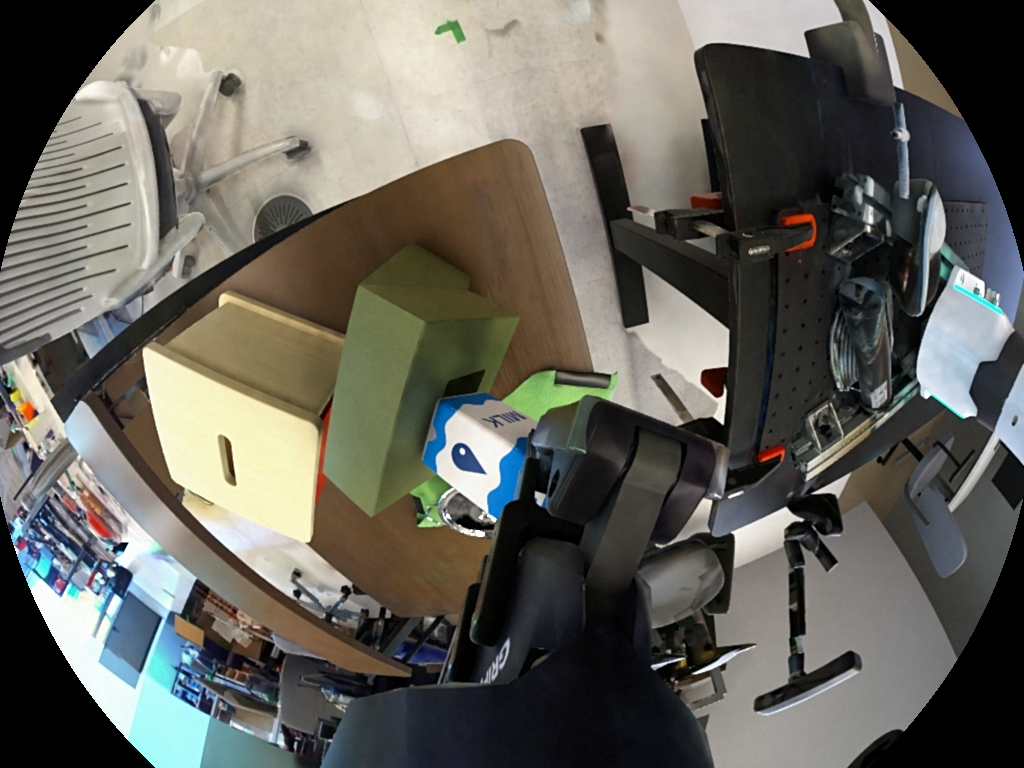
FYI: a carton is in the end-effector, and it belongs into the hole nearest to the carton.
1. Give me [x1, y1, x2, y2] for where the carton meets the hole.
[350, 320, 550, 520]
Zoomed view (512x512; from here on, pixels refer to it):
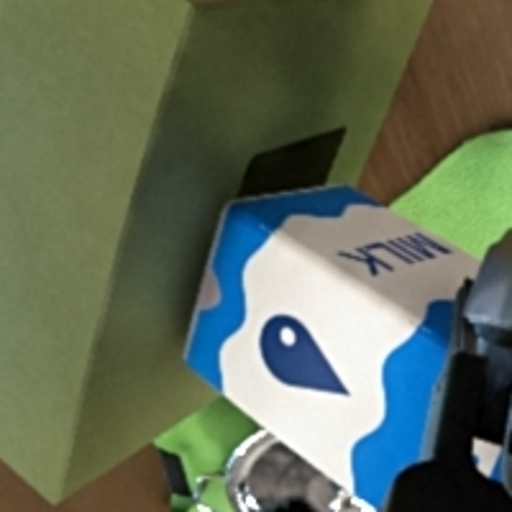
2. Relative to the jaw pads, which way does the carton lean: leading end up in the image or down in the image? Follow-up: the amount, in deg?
0 degrees
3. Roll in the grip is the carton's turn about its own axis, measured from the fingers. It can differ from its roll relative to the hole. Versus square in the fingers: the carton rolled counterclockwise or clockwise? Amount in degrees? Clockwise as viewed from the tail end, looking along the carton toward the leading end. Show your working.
Across its leading end, its midline runs from x=238, y=341 to x=281, y=189
Square in the fingers, that would run from x=236, y=342 to x=283, y=189
So it's rolled about 2° counterclockwise
=> Counterclockwise, 2 degrees
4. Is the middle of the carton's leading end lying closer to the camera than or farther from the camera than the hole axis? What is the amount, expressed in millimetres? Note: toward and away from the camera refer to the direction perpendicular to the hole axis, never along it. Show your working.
Leading end at x=259, y=268, hole at x=274, y=218
Gap along the axis ≈ 4.5 mm
Pushed straight in, it lands at x=243, y=257
Its miss has a component of 4.8 px closer to the camera
Scale that way ≈ 1.74 px/mm
Offset = 4.8 / 1.74 = 2.8 mm
=> Closer, 2.8 mm
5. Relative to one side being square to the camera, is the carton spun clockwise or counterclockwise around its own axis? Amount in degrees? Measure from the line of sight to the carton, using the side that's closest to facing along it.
Counterclockwise, 31 degrees
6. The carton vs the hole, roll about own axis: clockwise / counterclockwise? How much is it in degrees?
Clockwise, 2 degrees
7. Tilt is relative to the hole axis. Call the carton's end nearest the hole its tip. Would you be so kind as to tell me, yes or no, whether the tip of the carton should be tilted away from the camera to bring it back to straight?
No
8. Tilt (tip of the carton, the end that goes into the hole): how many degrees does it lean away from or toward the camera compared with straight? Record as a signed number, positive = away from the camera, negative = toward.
12°
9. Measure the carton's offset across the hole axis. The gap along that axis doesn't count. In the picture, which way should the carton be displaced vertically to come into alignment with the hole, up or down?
Up
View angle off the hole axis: 68 degrees
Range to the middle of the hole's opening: 20.3 cm
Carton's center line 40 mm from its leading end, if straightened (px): x=414, y=369
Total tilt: 12 degrees
